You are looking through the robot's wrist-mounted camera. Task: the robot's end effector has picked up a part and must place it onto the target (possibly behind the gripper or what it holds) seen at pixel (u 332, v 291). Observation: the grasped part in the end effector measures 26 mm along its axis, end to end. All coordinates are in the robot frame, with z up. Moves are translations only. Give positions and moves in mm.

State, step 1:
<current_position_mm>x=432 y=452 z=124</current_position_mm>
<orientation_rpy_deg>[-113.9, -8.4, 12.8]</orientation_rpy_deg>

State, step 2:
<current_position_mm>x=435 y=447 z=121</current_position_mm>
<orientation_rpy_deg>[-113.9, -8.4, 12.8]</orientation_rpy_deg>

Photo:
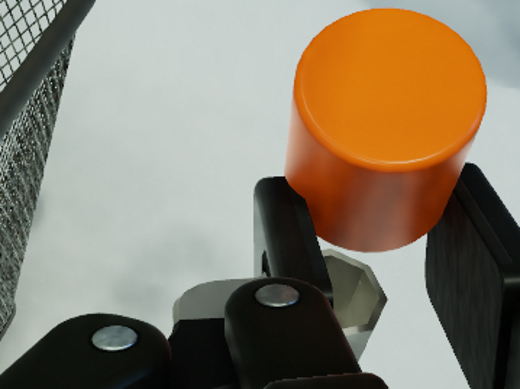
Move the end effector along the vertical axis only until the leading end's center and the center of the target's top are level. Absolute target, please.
x=435 y=447 z=90
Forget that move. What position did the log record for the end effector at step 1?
x=432 y=452 z=124
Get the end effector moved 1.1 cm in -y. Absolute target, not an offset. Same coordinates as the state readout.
x=435 y=436 z=121
